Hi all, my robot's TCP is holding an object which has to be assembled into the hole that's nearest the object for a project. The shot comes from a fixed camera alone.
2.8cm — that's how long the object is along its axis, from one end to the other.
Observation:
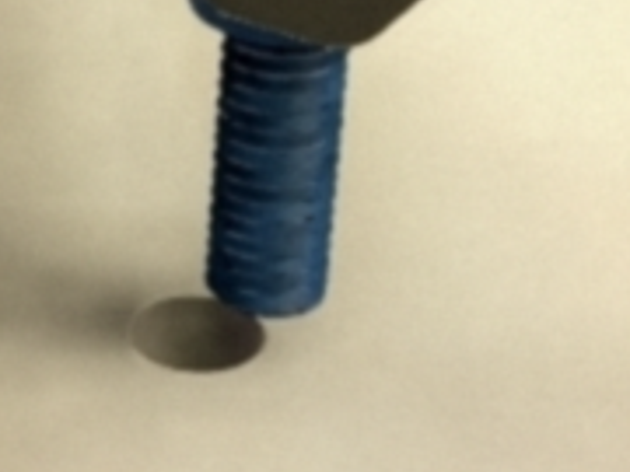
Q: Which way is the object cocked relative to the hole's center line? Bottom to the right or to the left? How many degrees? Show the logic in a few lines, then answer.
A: Bottom at (265, 288)
10 mm back along its center line: (276, 154)
If it were straight, that would be at (273, 155)
The difference has a component of 2.3 px to the right
At about 15.61 px/mm, that's 2.3 / 15.61 = 0.1 mm
Its tail end leans asin(0.1 / 10) = 1° that way, so its bottom points to the left
Final answer: left, 1°
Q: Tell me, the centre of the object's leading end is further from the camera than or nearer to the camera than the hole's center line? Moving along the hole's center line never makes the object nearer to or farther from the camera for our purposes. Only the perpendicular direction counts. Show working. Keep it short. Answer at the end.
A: Bottom at (265, 288), hole at (196, 331)
Gap along the axis ≈ 4.6 mm
Pushed straight in, it lands at (261, 346)
Its miss has a component of 11.0 px nearer to the camera
Scale that way ≈ 8.38 px/mm
Offset = 11.0 / 8.38 = 1.3 mm
Final answer: nearer
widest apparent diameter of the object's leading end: 123 px
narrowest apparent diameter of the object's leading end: 64 px
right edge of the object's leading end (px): (326, 292)
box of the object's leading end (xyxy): [204, 256, 326, 321]
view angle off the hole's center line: 56°
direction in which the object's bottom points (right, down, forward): [-0.07, 0.91, 0.40]
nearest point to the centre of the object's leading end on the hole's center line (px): (199, 273)
